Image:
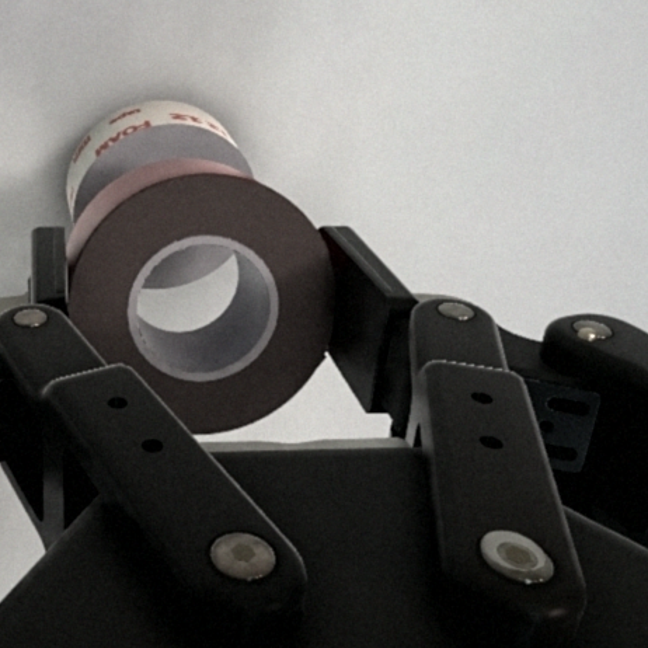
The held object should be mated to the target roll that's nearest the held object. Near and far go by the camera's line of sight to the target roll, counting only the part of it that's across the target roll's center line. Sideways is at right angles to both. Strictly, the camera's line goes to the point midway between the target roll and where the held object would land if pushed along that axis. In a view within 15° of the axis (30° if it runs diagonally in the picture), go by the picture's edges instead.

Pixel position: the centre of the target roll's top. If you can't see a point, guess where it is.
[165, 210]
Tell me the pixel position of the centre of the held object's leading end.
[182, 277]
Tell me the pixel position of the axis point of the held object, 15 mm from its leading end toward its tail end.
[194, 295]
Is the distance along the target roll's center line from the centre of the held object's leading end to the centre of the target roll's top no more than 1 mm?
no
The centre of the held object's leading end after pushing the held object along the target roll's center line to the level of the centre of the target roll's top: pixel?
[159, 223]
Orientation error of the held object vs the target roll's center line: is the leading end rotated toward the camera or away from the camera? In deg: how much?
18° away
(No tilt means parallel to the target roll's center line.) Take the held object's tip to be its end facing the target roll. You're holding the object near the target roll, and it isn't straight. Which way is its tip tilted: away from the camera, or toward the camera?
away
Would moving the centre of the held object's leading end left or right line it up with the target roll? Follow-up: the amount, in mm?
2 mm right
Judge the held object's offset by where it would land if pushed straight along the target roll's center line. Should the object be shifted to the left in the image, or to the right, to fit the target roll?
It should be shifted to the right.
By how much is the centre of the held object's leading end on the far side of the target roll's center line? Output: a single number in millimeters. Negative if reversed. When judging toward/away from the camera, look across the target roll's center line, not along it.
3
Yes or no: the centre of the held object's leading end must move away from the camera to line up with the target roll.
no
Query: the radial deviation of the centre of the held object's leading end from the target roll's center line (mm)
4
